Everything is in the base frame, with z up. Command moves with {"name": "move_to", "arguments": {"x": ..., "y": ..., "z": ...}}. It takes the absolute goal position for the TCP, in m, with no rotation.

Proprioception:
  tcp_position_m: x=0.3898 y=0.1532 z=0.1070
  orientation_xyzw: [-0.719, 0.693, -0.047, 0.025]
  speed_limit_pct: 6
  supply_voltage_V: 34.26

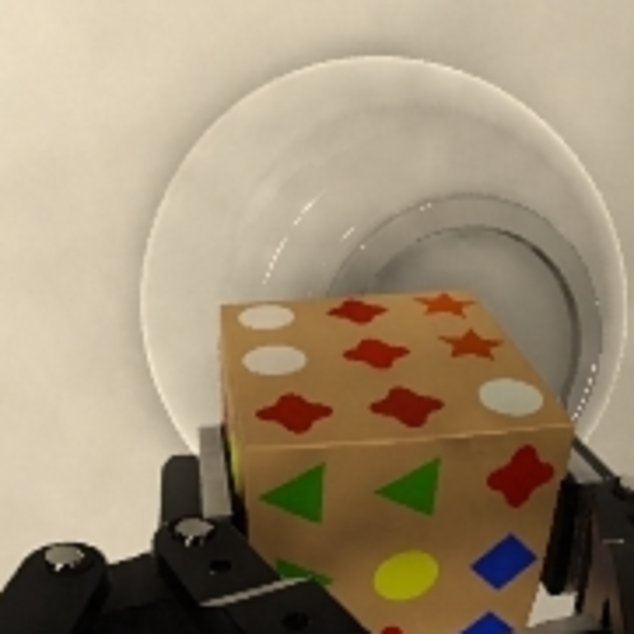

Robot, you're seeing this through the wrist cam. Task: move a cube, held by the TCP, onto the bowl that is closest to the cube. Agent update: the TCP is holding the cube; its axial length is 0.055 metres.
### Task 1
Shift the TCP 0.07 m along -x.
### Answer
{"name": "move_to", "arguments": {"x": 0.3198, "y": 0.1532, "z": 0.1070}}
